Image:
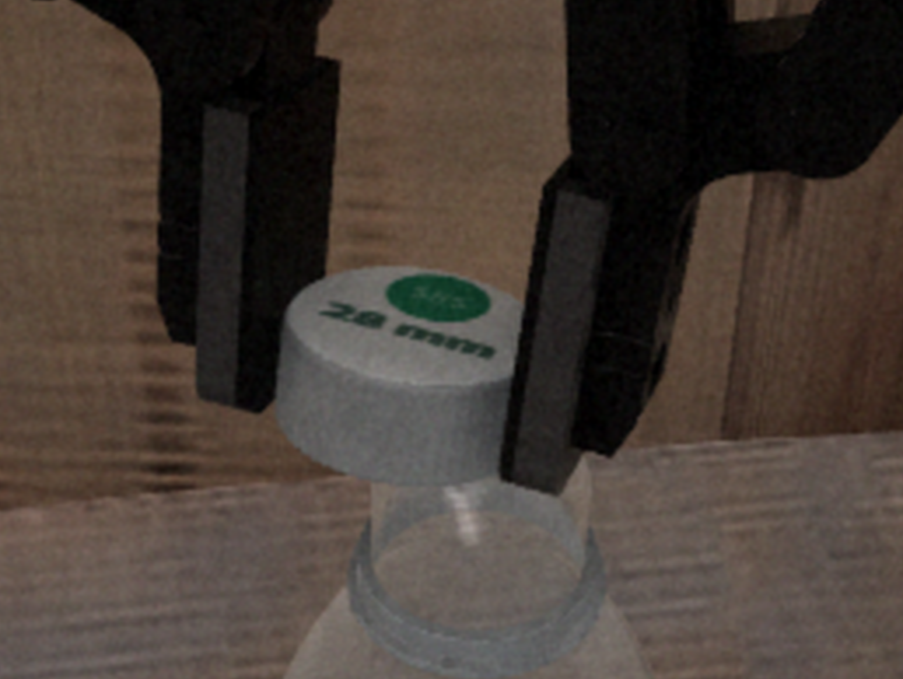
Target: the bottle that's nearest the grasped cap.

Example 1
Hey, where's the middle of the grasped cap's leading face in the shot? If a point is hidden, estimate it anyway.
[406, 418]
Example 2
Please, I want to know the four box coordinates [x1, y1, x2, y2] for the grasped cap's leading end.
[274, 356, 534, 489]
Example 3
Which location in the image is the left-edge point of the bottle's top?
[370, 477]
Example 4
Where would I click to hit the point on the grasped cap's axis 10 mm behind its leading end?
[414, 344]
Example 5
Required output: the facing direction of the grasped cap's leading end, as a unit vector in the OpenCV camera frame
[-0.13, 0.86, 0.49]
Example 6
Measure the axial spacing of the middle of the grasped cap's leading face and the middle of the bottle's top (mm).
5
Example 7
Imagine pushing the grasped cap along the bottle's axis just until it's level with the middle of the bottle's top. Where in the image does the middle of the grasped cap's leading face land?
[406, 448]
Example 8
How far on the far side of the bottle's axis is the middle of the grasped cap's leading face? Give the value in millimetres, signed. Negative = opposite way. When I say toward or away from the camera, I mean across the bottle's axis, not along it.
5
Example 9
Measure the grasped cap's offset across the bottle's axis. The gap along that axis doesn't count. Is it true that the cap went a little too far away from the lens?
Yes
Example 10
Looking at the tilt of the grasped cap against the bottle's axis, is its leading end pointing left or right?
Left
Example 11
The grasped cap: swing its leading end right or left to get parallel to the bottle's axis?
Right
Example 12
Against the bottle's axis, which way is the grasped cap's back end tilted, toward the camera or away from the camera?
Away
